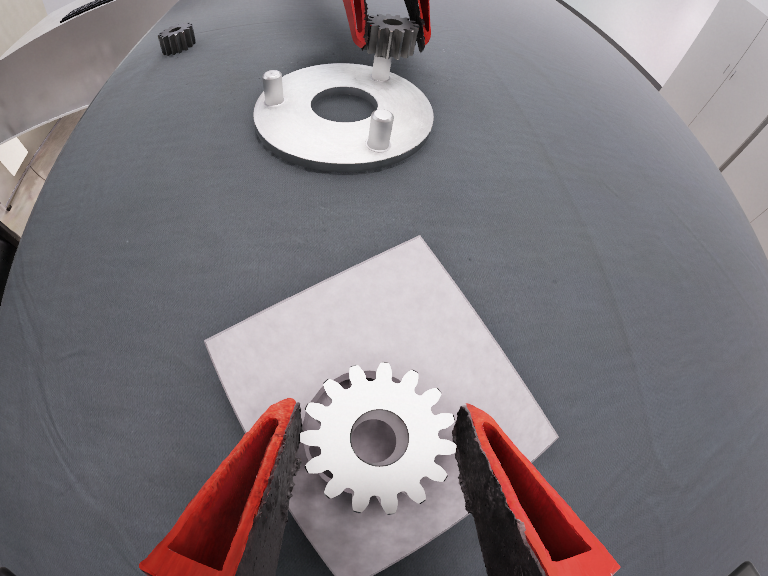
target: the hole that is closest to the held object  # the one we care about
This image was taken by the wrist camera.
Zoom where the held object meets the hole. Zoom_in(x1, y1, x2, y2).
zoom_in(270, 290, 520, 540)
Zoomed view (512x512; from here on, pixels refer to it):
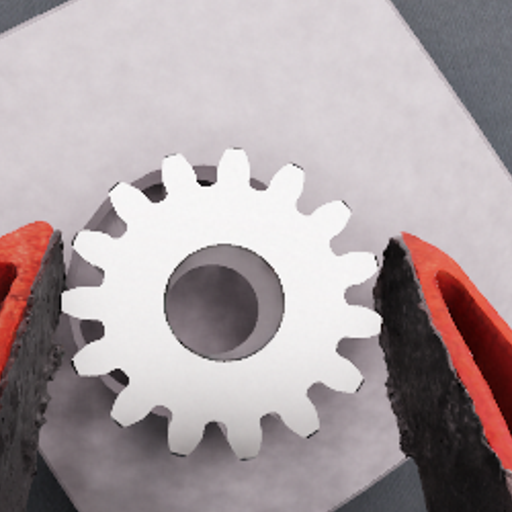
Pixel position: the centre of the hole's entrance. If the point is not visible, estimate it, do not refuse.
[198, 292]
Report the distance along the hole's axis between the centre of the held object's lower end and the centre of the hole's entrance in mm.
Can't tell exactly when looking along the axis: probably 2 to 16 mm. A look from the side would help.
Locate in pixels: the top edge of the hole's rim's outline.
[199, 164]
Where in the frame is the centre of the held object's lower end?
[212, 309]
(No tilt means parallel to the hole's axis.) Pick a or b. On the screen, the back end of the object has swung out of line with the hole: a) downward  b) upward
b
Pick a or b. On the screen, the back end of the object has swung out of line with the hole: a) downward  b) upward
b
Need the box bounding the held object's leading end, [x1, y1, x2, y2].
[83, 186, 339, 434]
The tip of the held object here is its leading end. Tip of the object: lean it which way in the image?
Left
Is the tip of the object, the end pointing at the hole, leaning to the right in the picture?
Yes
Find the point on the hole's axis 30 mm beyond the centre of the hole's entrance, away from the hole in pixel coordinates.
[215, 289]
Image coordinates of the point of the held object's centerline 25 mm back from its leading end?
[224, 302]
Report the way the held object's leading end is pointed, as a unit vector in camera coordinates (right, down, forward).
[-0.09, 0.46, 0.88]
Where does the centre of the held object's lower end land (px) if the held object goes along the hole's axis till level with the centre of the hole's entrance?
[209, 309]
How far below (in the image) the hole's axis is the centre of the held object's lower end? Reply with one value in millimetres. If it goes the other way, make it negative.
2.9
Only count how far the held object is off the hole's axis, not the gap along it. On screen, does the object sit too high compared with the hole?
No
